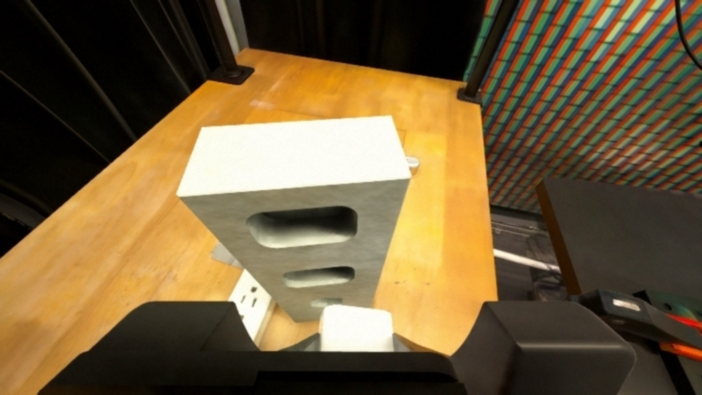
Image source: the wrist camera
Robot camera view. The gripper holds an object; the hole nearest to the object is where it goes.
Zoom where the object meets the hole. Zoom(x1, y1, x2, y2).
zoom(260, 185, 470, 395)
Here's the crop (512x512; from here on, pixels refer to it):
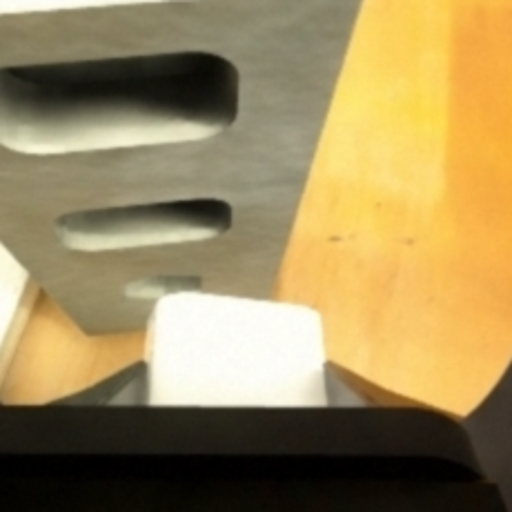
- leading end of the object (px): (233, 320)
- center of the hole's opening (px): (145, 226)
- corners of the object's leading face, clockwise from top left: (163, 288), (330, 308), (292, 347), (142, 330)
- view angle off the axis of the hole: 71 deg
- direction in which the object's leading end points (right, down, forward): [0.01, -0.69, 0.72]
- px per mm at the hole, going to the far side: 1.3
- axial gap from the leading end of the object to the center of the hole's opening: 25.1 mm
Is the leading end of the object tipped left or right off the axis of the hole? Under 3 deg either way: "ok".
right
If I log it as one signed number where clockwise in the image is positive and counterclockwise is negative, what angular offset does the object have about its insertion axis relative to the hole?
16°
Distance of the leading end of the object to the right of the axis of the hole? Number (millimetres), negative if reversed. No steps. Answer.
21.1
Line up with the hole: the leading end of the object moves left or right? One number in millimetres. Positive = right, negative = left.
-21.1
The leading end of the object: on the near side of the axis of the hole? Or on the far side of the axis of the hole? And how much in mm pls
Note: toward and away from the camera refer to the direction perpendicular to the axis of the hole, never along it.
3.5 mm to the far side
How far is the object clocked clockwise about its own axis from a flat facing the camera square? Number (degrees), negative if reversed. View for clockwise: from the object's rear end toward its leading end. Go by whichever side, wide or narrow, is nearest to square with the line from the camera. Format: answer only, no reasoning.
16
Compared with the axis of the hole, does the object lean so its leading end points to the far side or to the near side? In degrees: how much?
10 deg to the far side
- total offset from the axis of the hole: 21.4 mm
